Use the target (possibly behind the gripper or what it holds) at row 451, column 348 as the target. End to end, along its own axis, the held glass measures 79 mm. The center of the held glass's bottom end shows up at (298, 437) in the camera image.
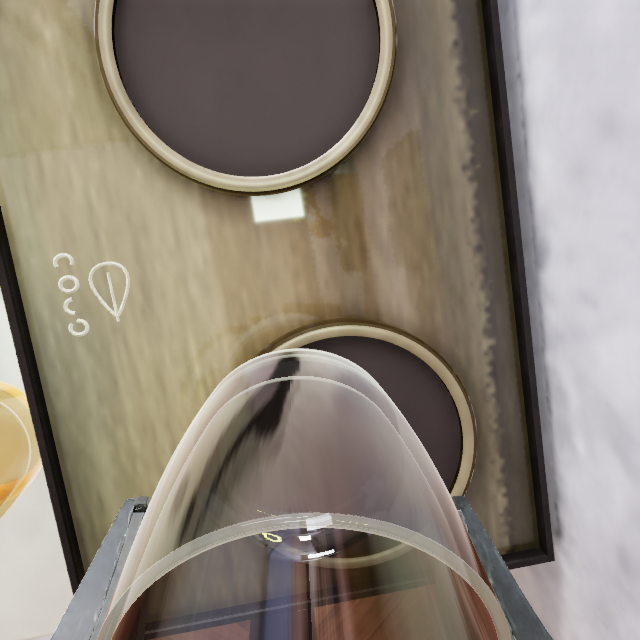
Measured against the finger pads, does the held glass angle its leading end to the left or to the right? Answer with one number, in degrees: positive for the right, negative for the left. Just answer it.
1
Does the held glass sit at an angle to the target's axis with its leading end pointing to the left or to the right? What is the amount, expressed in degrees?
Right, 2 degrees
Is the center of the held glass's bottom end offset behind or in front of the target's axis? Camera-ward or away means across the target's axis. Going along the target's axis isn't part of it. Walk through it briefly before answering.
Leading end at (298, 437), target at (348, 451)
Gap along the axis ≈ 14.5 mm
Pushed straight in, it lands at (297, 421)
Its miss has a component of 39.6 px toward the viewer
Scale that way ≈ 2.73 px/mm
Offset = 39.6 / 2.73 = 14.5 mm
=> In front
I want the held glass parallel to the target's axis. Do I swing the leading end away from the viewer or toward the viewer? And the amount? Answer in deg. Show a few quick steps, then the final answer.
If it were straight, the held glass would be seen about 22° from end-on
It's seen about 32° from end-on
Its rear end leans 32 - 22 = 10° away from the viewer, so its leading end points toward the viewer
=> Away, 10 degrees
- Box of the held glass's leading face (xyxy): [200, 346, 395, 517]
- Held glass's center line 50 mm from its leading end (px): (302, 559)
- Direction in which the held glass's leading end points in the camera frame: [-0.06, -0.32, 0.95]
